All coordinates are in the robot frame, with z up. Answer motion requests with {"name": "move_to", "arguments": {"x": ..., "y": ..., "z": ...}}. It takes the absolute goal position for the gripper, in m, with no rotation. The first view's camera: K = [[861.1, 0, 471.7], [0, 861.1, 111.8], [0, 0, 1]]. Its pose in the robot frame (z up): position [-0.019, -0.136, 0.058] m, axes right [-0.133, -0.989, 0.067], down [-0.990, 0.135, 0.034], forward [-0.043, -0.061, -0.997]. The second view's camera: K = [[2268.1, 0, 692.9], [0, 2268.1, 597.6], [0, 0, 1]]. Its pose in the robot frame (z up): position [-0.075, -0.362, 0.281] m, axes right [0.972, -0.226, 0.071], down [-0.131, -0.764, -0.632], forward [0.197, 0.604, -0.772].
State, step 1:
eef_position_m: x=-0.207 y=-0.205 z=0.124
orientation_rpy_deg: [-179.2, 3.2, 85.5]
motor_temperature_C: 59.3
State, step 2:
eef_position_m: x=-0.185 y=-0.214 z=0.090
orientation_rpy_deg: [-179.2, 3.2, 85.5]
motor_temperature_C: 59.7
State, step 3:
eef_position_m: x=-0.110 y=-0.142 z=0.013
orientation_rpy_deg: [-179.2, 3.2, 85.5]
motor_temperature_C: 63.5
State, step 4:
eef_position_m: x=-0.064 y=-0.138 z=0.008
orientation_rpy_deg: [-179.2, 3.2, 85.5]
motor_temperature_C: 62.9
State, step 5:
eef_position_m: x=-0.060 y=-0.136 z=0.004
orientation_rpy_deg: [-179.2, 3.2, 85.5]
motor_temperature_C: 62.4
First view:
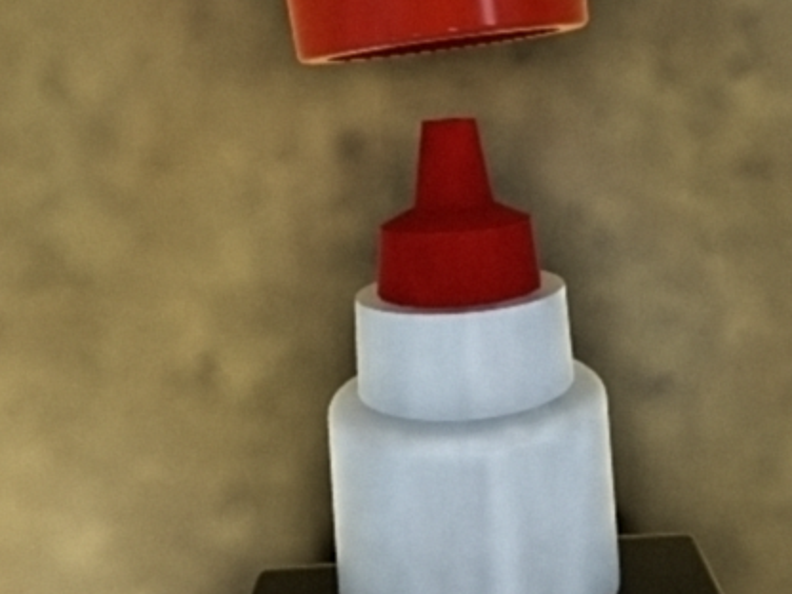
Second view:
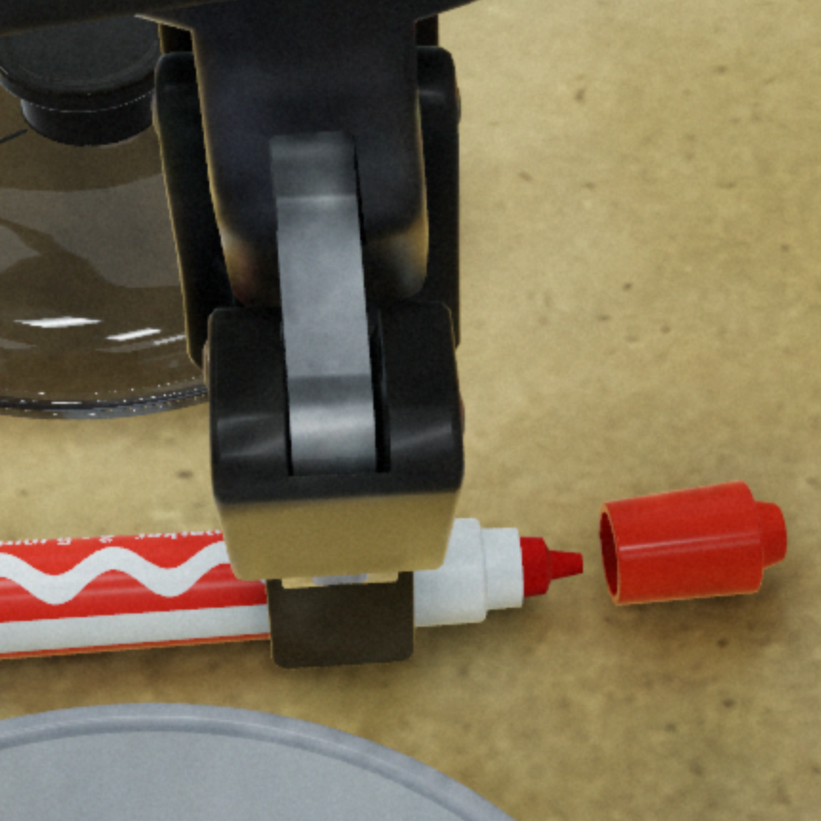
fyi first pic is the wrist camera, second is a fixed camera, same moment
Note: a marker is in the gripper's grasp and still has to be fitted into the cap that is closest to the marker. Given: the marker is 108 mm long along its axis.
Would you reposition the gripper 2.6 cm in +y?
{"name": "move_to", "arguments": {"x": -0.060, "y": -0.110, "z": 0.004}}

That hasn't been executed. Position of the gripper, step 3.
x=-0.110 y=-0.142 z=0.013
